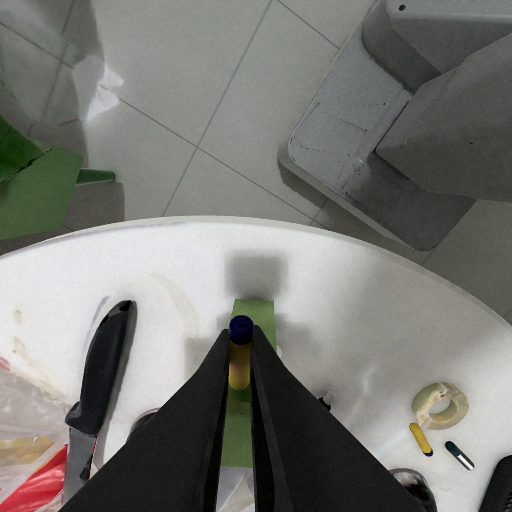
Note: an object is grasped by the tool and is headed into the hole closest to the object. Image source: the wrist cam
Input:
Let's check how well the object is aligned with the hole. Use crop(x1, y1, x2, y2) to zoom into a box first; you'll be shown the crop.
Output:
crop(180, 310, 300, 430)
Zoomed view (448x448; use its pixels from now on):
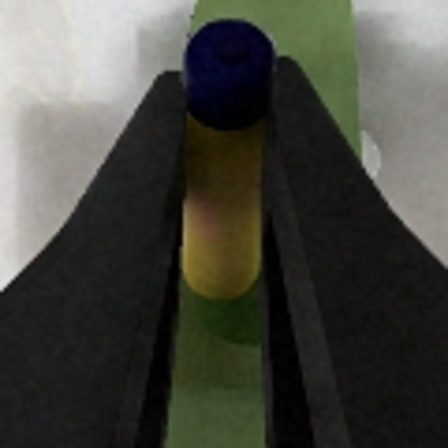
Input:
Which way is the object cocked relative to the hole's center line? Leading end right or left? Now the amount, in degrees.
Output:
1° left
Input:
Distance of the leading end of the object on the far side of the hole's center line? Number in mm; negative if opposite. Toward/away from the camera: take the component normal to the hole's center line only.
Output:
0.8
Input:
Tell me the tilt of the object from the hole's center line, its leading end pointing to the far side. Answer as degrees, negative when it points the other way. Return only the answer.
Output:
18
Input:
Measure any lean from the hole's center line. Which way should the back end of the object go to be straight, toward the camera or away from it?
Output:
Away from the camera, by 18°.
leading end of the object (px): (220, 264)
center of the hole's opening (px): (252, 295)
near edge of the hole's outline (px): (252, 346)
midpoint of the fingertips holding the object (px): (225, 107)
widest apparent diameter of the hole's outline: 122 px
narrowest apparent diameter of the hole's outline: 95 px
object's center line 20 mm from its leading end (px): (224, 170)
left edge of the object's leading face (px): (182, 263)
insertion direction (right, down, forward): [-0.03, 0.95, 0.30]
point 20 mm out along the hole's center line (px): (256, 163)
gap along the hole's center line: 4.1 mm
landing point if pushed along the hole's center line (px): (220, 290)
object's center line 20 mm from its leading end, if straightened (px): (223, 129)
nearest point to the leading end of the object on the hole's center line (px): (253, 269)
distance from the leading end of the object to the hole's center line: 4.2 mm
